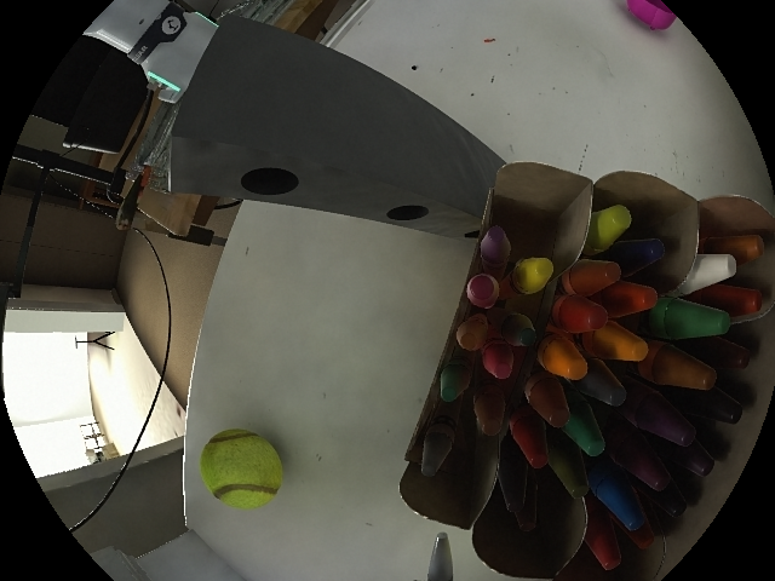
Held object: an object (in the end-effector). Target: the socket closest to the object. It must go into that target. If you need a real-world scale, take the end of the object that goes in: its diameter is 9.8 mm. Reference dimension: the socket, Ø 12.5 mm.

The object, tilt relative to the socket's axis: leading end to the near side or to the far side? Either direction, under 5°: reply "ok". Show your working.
Leading end at (442, 534)
20 mm back along its center line: (441, 568)
If it were straight, that would be at (441, 567)
The difference has a component of 0.3 px to the near side
At about 1.96 px/mm, that's 0.3 / 1.96 = 0.2 mm
Its tail end leans asin(0.2 / 20) = 1° that way, so its leading end points to the far side
Answer: ok
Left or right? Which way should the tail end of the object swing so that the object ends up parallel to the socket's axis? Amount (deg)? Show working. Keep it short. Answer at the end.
Leading end at (442, 534)
20 mm back along its center line: (441, 568)
If it were straight, that would be at (441, 567)
The difference has a component of 0.1 px left
At about 2.88 px/mm, that's 0.1 / 2.88 = 0.0 mm
Its tail end leans asin(0.0 / 20) = 0° that way
Answer: 0°
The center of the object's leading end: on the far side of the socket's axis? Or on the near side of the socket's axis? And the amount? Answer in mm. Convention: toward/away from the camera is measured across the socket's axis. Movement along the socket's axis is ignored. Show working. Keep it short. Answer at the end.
Leading end at (442, 534), socket at (407, 213)
Gap along the axis ≈ 100.2 mm
Pushed straight in, it lands at (423, 199)
Its miss has a component of 12.0 px to the near side
Scale that way ≈ 1.3 px/mm
Offset = 12.0 / 1.3 = 9.2 mm
Answer: near side, 9.2 mm
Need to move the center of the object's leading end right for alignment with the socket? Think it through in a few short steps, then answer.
Leading end at (442, 534), socket at (407, 213)
Gap along the axis ≈ 100.2 mm
Pushed straight in, it lands at (423, 199)
Its miss has a component of 17.2 px right
Scale that way ≈ 3.61 px/mm
Offset = 17.2 / 3.61 = 4.8 mm
Answer: no
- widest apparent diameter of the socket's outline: 43 px
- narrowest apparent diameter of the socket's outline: 15 px
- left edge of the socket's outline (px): (386, 215)
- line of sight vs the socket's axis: 70°
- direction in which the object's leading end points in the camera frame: [-0.07, -0.99, 0.09]
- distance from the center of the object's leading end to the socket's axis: 10.4 mm
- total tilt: 0°
